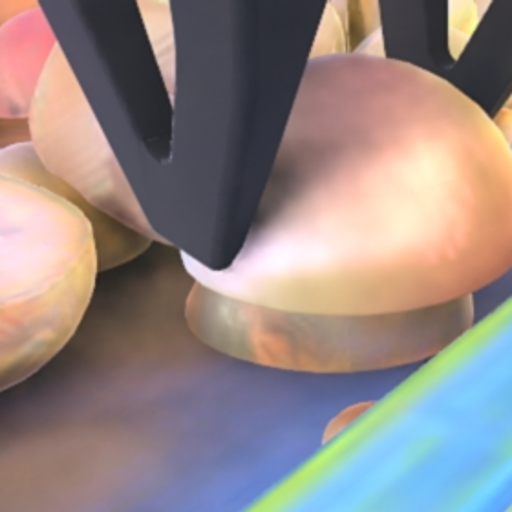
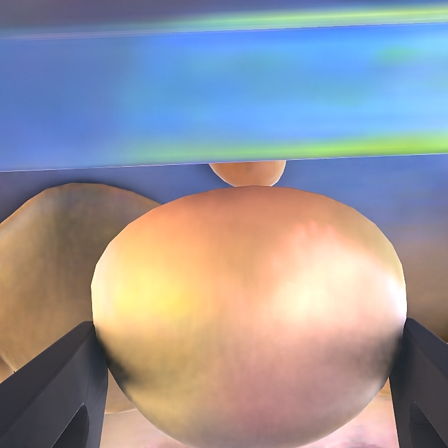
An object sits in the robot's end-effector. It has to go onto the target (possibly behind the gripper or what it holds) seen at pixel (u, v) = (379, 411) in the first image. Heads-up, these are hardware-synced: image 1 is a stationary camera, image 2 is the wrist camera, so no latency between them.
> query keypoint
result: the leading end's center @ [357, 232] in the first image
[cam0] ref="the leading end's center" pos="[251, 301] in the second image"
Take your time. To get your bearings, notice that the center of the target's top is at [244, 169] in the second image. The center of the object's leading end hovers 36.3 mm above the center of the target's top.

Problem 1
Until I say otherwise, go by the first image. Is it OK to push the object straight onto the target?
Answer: Yes. It's lined up and straight, so slide it straight on.
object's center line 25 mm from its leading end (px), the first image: [344, 65]
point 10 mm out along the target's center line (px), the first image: [375, 368]
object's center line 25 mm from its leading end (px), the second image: [253, 430]
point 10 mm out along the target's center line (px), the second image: [245, 199]
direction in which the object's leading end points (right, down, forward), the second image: [-0.03, -0.69, 0.72]
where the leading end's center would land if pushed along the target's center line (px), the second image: [246, 175]
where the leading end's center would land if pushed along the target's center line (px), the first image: [372, 409]
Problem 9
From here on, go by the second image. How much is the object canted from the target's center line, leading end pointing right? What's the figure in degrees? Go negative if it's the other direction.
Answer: 0.9
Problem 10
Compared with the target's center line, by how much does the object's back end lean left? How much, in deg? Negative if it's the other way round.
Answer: 0.9
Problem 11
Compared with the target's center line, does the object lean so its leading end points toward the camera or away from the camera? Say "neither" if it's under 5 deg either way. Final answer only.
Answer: neither
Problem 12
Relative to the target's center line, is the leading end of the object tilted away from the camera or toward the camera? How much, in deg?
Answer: toward, 0.5 deg
